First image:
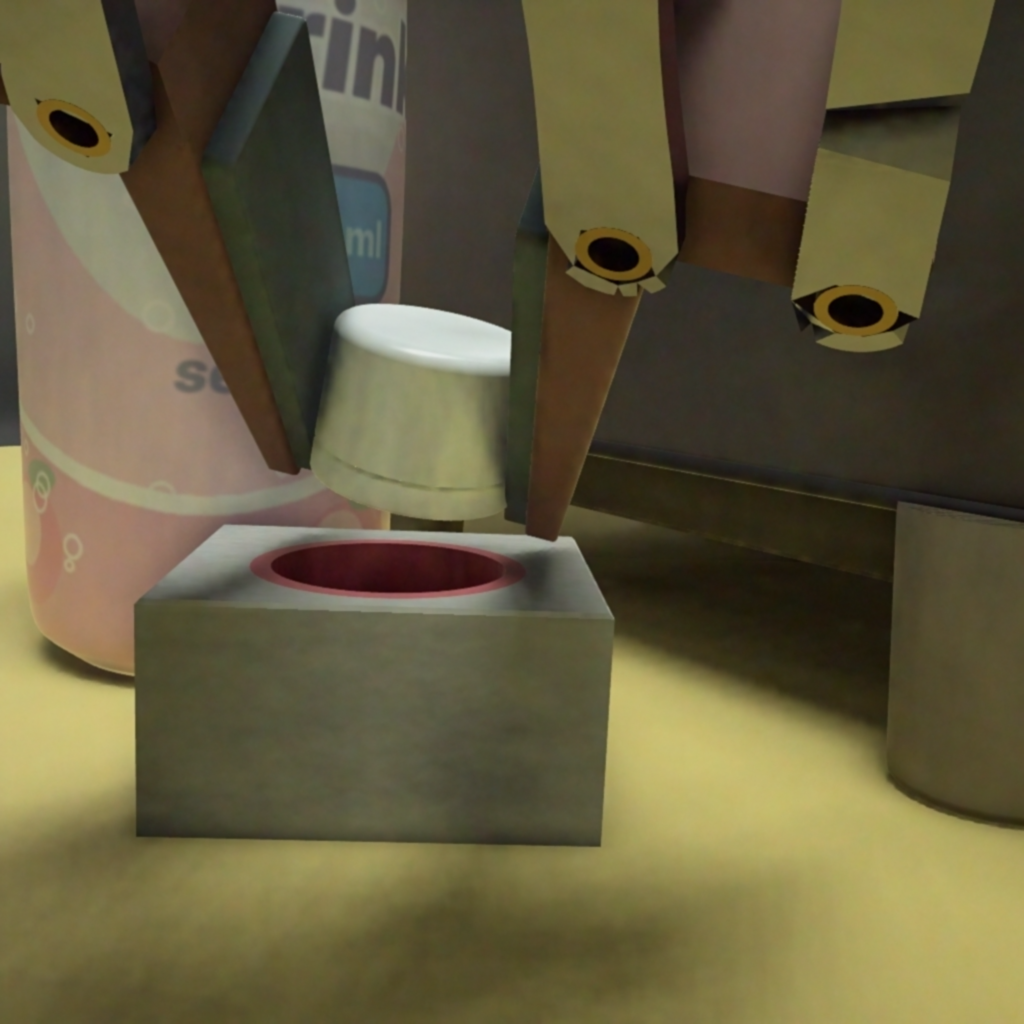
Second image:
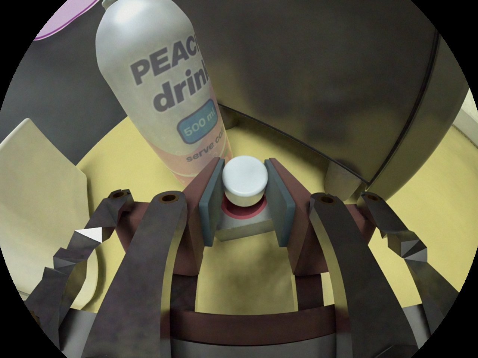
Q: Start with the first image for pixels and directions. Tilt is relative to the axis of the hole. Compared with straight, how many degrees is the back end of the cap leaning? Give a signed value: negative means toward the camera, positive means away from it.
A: -12.4°
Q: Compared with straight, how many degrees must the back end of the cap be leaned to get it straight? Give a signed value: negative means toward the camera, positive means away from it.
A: +12.4°
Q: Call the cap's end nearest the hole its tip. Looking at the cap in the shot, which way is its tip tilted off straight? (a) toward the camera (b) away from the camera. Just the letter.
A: b
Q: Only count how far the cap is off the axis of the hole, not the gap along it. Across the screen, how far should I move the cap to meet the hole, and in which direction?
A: 3 mm to the left
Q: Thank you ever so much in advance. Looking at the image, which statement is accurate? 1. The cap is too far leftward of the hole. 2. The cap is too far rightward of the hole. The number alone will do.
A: 2
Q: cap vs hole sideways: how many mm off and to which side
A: 3 mm, right
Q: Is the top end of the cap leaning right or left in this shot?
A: Right.
